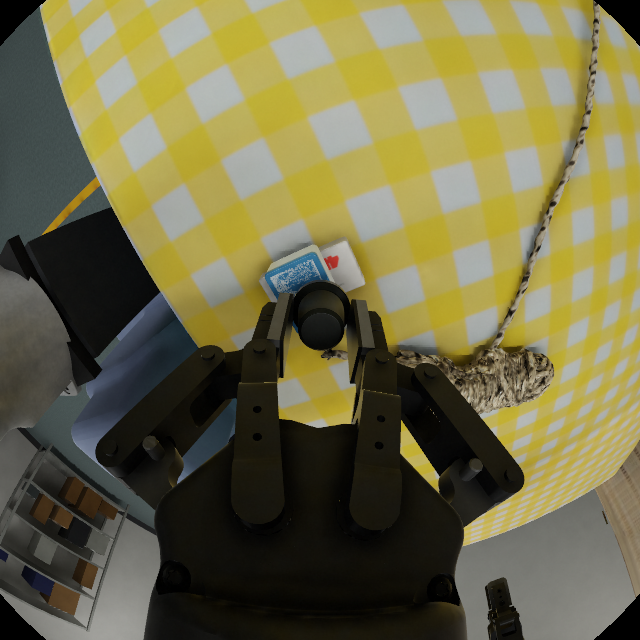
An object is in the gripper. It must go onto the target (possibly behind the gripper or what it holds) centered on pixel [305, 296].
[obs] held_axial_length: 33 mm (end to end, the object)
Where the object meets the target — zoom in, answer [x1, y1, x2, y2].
[250, 210, 450, 410]
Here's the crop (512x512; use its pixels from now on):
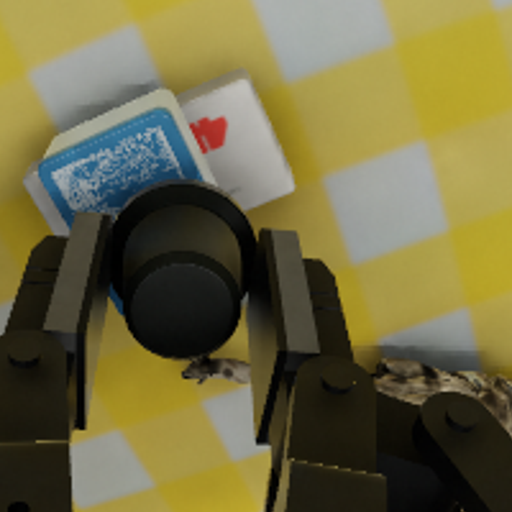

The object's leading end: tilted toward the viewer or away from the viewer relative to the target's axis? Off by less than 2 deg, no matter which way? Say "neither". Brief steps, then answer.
If it were straight, the object would be seen about 28° from end-on
It's seen about 18° from end-on
Its tail end leans 28 - 18 = 10° toward the viewer, so its leading end points away from the viewer
=> Away

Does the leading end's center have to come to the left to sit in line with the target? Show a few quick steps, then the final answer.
Leading end at (181, 248), target at (143, 222)
Gap along the axis ≈ 4.5 mm
Pushed straight on, it lands at (181, 238)
Its miss has a component of 40.2 px to the right
Scale that way ≈ 4.66 px/mm
Offset = 40.2 / 4.66 = 8.6 mm
=> Yes

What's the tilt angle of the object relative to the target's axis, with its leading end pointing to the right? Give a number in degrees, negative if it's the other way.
0

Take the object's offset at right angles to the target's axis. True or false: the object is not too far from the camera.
False

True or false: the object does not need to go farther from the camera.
True

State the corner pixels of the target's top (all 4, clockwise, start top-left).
(30, 167), (166, 105), (249, 276), (123, 323)

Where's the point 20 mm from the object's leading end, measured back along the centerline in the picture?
(181, 283)

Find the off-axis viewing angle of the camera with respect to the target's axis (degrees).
27

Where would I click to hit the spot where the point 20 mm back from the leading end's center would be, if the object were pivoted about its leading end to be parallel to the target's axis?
(179, 299)
